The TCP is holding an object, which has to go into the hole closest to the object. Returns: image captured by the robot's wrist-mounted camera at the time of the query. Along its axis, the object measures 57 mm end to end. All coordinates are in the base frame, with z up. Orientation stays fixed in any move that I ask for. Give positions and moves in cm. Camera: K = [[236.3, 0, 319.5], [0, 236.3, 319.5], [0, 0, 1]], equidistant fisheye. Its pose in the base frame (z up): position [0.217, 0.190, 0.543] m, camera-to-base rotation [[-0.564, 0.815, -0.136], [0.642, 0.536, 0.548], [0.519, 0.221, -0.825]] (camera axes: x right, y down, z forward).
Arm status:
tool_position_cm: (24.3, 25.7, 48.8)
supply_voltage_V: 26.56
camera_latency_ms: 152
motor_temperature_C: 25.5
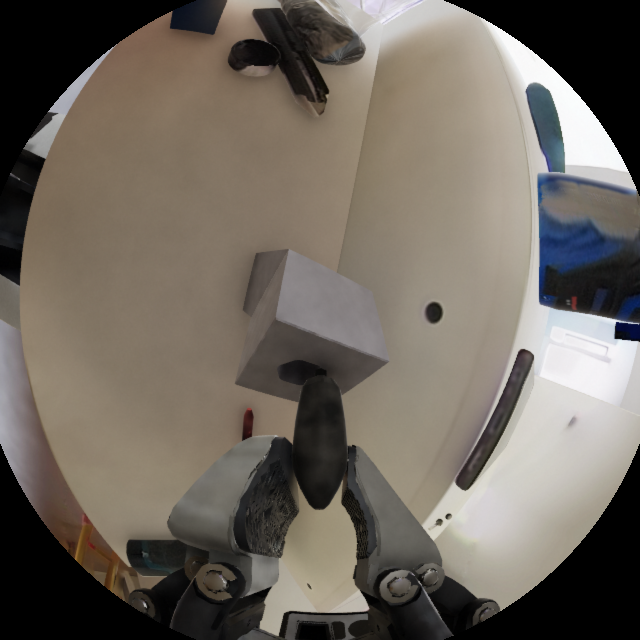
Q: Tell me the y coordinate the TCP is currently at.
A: 25.7 cm
